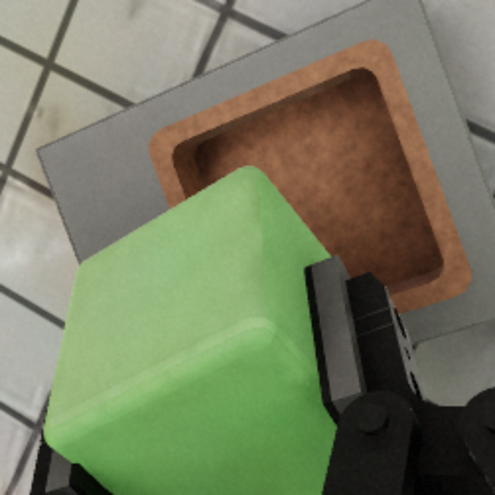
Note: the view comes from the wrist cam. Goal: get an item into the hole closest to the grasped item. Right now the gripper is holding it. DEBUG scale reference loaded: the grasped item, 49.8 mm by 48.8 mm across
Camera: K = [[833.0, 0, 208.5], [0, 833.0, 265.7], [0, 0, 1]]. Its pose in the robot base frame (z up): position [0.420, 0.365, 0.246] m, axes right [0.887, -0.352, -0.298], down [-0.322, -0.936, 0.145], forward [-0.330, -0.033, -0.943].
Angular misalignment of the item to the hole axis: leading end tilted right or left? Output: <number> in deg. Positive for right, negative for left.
-14

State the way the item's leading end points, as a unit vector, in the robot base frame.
[-0.04, 0.57, -0.82]

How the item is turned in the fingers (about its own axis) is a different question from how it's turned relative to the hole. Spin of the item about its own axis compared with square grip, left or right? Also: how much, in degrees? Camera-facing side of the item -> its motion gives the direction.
9° left

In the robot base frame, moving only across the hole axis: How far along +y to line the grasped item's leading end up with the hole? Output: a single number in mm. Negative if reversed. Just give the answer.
8.7

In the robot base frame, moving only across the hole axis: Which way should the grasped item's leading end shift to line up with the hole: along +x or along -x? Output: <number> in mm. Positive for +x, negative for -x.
18.1

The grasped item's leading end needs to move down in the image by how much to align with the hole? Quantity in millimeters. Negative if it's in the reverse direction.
-14.8

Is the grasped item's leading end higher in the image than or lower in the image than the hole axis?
lower

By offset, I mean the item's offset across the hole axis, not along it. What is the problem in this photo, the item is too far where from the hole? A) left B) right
A

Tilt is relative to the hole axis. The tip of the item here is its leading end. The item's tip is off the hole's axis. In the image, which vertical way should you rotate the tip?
Down

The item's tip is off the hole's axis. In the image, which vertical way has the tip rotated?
Up

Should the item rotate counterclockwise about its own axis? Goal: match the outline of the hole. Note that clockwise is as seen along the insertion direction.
no

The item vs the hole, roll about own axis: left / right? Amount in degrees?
9° left

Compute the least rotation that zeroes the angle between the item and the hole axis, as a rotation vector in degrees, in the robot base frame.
[-34, -3, 0]

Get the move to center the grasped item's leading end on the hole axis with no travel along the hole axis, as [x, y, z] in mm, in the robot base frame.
[18.1, 8.7, 0.0]
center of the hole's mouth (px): (302, 209)
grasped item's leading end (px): (222, 280)
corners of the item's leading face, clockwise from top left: (75, 263), (252, 156), (365, 297), (198, 380)
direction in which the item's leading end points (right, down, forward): [0.01, -0.63, 0.77]
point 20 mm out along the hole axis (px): (285, 216)

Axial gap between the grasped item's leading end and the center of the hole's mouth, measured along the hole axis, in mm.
Unclear from nearly end-on: about 15 to 37 mm. A look from the side would help.
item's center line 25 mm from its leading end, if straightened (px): (187, 301)
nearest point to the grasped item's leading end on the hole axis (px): (281, 218)
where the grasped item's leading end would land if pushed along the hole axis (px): (248, 265)
